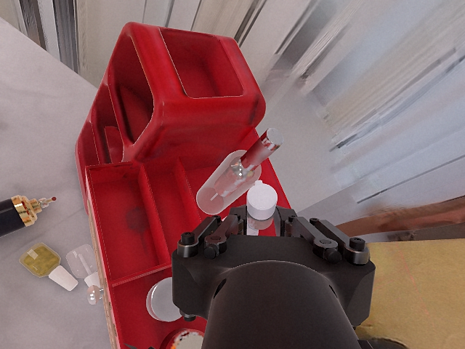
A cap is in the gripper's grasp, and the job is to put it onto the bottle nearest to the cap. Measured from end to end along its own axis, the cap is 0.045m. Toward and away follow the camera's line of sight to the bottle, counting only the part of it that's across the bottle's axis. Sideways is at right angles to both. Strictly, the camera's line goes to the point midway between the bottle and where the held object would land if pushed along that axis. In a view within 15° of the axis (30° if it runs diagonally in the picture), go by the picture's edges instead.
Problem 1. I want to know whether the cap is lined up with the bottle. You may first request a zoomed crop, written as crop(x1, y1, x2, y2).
crop(210, 160, 320, 270)
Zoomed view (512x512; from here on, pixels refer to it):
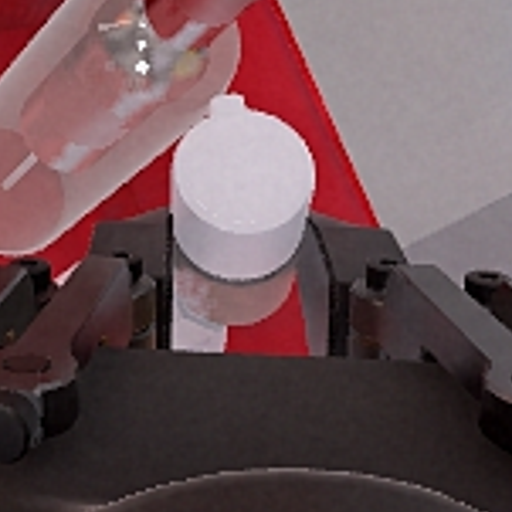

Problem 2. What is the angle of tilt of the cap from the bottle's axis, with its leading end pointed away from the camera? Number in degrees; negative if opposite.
23
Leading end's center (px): (231, 266)
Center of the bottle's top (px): (208, 283)
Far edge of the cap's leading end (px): (278, 230)
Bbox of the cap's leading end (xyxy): [168, 209, 294, 327]
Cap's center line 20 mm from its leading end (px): (236, 227)
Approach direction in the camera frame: [-0.43, 0.44, 0.79]
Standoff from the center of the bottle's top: 9.3 mm
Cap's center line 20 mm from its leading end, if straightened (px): (286, 233)
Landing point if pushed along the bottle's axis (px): (207, 280)
